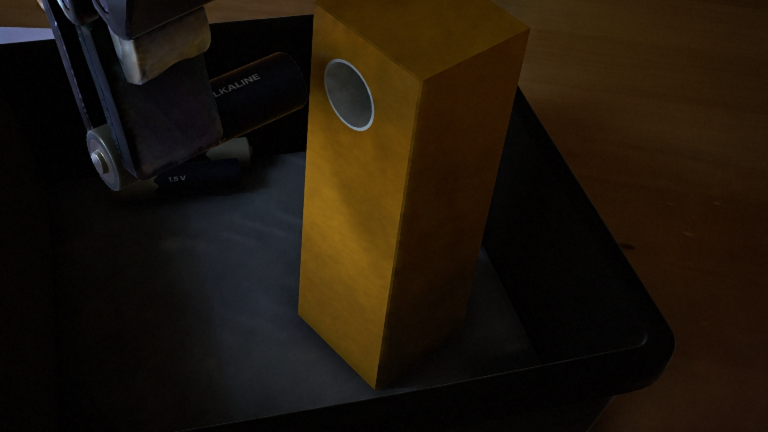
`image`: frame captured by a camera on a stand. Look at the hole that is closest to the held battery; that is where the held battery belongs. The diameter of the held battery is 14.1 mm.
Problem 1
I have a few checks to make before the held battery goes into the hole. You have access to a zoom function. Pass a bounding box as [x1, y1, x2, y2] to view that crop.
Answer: [160, 0, 420, 260]
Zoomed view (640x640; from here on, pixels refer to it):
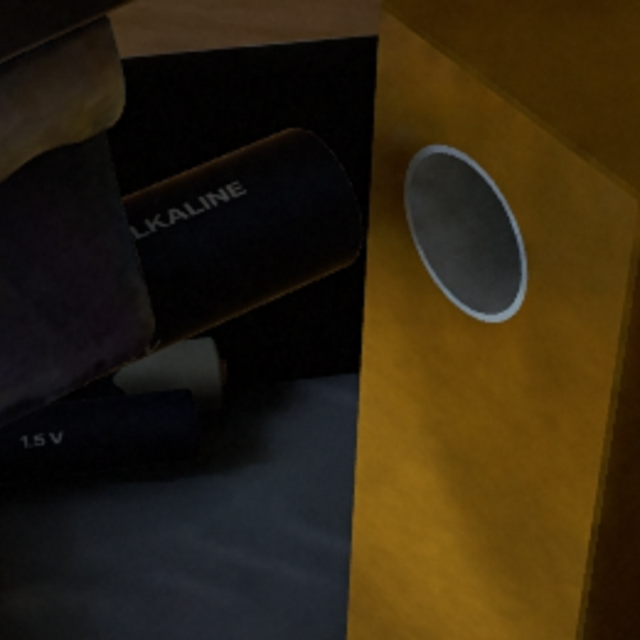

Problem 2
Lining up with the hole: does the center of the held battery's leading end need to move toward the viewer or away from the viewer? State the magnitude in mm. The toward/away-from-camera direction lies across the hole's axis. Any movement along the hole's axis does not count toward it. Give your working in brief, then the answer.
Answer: Leading end at [321, 196], hole at [464, 234]
Gap along the axis ≈ 8.4 mm
Pushed straight in, it lands at [389, 165]
Its miss has a component of 38.9 px away from the viewer
Scale that way ≈ 5.51 px/mm
Offset = 38.9 / 5.51 = 7.1 mm
Answer: toward, 7.1 mm

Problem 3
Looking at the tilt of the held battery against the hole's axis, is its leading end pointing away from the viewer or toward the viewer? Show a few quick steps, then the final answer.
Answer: If it were straight, the held battery would be seen about 60° from end-on
It's seen about 63° from end-on
Its back end leans 63 - 60 = 3° away from the viewer, so its leading end points toward the viewer
Answer: toward
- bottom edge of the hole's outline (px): [500, 313]
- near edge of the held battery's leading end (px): [352, 180]
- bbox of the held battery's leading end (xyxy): [279, 126, 365, 264]
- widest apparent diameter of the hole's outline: 174 px
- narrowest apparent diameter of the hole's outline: 92 px
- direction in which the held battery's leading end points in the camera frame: [0.78, -0.42, 0.47]
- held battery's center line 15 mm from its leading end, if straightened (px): [193, 253]
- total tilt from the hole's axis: 3°
